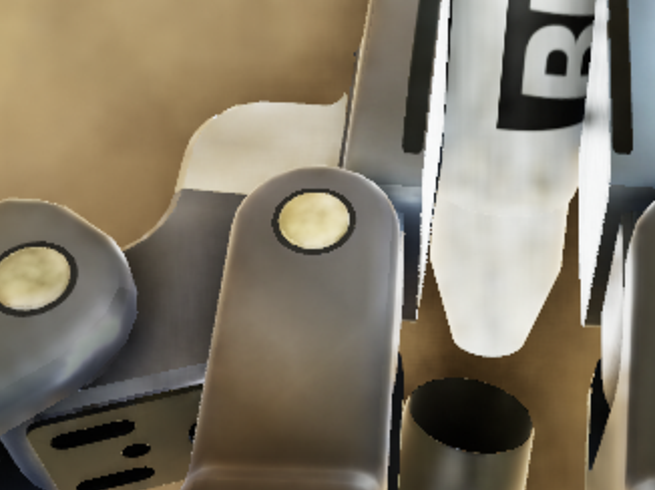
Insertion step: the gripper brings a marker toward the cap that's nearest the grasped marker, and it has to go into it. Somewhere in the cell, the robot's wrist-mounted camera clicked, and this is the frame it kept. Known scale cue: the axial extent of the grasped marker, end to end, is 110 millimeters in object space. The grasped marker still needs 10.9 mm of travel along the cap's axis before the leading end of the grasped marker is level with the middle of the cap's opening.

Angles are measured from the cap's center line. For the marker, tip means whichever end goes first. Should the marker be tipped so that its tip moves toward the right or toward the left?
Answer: Its tip should move toward the left.
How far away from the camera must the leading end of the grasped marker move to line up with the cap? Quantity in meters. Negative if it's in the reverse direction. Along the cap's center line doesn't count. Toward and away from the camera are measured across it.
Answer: 0.000
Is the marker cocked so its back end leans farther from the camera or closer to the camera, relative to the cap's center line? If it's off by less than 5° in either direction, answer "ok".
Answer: ok
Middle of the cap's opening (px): (470, 415)
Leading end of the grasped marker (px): (488, 337)
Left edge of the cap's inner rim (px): (409, 400)
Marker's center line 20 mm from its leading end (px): (503, 175)
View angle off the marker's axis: 59°
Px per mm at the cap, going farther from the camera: 4.9
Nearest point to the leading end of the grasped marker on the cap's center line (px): (490, 336)
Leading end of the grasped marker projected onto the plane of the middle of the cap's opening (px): (468, 417)
